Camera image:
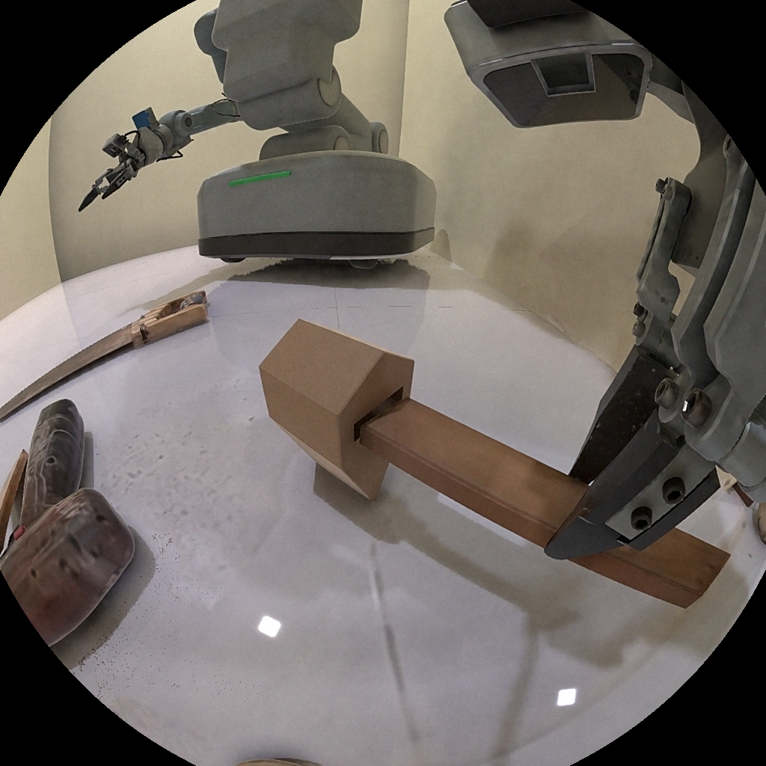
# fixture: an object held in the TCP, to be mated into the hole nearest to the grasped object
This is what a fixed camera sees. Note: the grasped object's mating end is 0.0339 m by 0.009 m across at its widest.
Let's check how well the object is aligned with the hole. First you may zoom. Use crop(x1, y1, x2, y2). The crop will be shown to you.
crop(300, 340, 590, 630)
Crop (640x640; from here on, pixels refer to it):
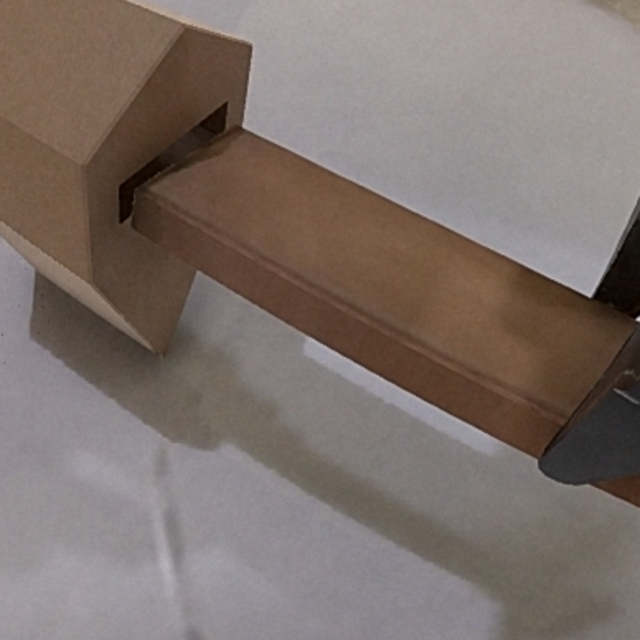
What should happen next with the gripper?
Turn the object 9° anticlockwise, as seen from its back end. Shift the object 1.3 mm toward the top of the picture and 1.0 mm away from the viewer. Then guide it straight in.
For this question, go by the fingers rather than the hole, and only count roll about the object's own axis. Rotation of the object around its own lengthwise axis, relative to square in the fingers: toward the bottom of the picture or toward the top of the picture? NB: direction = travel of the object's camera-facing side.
Up
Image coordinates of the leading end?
[183, 169]
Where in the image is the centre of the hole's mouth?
[177, 158]
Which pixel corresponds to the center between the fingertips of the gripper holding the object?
[577, 391]
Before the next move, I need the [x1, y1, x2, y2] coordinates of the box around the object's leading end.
[123, 122, 235, 224]
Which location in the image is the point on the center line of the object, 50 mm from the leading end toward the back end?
[417, 295]
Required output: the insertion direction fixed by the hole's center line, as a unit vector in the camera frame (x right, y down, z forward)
[-0.80, -0.37, 0.47]
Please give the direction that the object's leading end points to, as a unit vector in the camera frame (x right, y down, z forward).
[-0.79, -0.38, 0.49]
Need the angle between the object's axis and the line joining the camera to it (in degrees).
64°
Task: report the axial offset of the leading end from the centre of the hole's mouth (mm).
2.8 mm
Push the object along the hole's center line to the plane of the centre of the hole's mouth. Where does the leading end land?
[172, 163]
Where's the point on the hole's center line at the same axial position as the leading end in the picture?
[188, 165]
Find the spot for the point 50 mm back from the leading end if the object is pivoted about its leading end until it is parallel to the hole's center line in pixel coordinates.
[420, 290]
